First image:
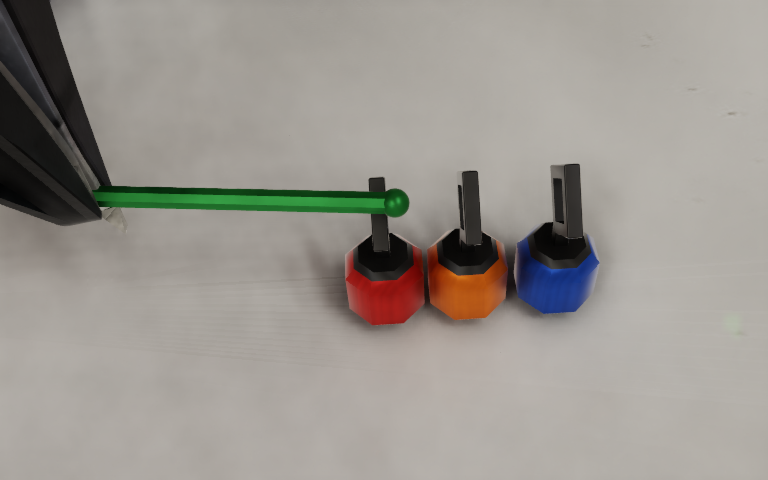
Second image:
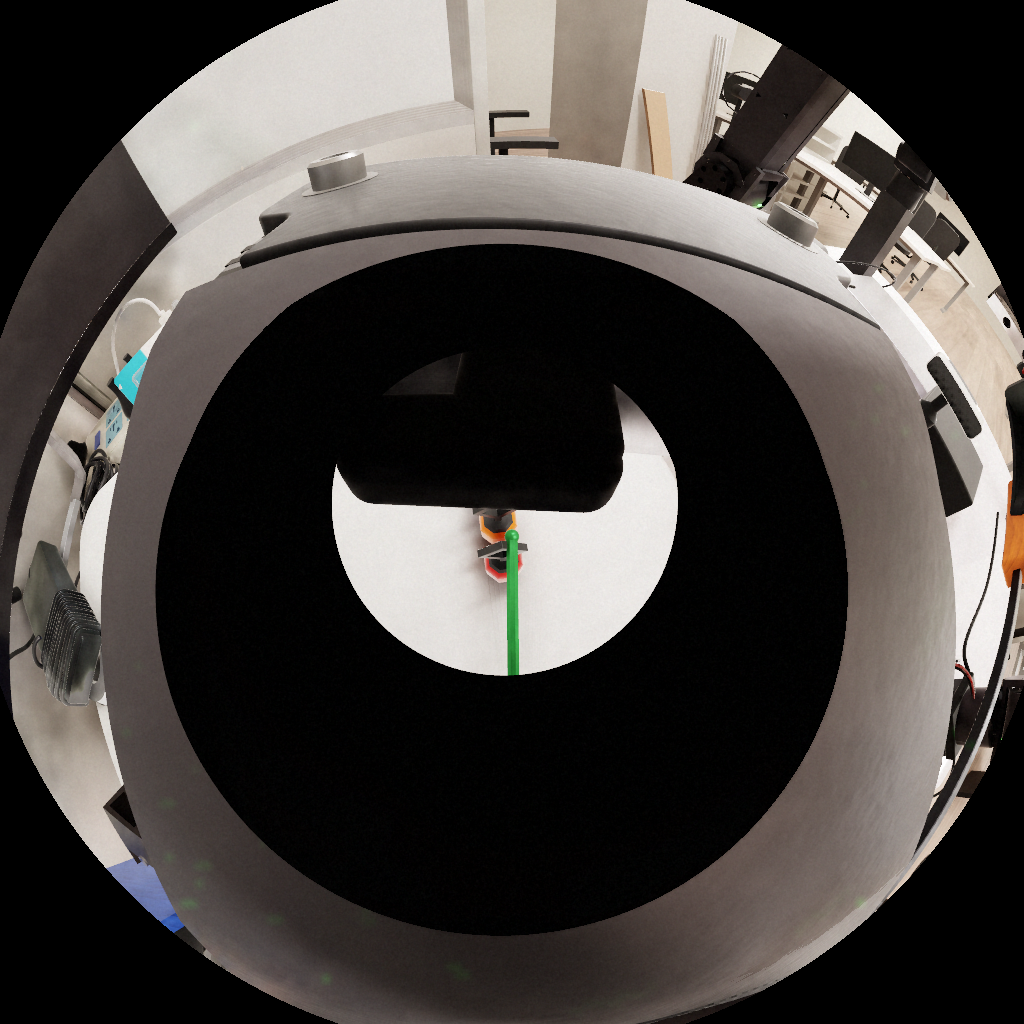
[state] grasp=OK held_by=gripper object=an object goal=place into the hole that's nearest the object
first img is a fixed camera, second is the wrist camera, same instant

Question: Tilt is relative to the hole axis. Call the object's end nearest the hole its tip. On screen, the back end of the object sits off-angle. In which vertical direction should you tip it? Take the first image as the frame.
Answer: Down
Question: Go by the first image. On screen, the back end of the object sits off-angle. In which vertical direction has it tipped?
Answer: Up
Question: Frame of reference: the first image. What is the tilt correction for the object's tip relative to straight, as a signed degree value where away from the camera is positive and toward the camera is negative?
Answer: +6°
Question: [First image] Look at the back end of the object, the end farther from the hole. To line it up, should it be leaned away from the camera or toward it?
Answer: Toward it
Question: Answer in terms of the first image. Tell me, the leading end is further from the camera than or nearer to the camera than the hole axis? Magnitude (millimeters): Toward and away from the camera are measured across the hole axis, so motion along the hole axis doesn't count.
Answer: nearer, 8 mm
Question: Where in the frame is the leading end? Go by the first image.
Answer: [409, 203]
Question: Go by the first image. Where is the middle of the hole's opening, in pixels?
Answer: [461, 207]
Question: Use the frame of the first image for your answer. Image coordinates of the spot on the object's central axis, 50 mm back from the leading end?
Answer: [145, 197]
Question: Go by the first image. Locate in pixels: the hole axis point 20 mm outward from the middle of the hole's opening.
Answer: [357, 214]
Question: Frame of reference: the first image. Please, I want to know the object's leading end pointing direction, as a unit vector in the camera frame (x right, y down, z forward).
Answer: [0.99, 0.03, -0.11]
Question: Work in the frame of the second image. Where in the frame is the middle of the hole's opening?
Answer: [497, 511]
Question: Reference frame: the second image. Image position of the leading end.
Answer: [511, 529]
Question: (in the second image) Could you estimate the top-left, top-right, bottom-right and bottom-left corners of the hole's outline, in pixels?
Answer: [481, 513], [496, 506], [512, 509], [497, 516]
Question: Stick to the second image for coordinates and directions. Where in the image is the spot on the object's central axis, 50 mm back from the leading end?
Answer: [513, 669]
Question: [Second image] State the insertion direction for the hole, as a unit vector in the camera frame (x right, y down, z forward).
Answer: [-0.14, -0.93, 0.33]
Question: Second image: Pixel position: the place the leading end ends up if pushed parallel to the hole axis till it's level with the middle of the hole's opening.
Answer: [508, 503]
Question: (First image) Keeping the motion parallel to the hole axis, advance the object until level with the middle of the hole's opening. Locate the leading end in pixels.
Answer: [464, 199]
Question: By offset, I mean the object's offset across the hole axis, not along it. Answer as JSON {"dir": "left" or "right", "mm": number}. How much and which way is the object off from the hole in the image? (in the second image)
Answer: {"dir": "right", "mm": 5}
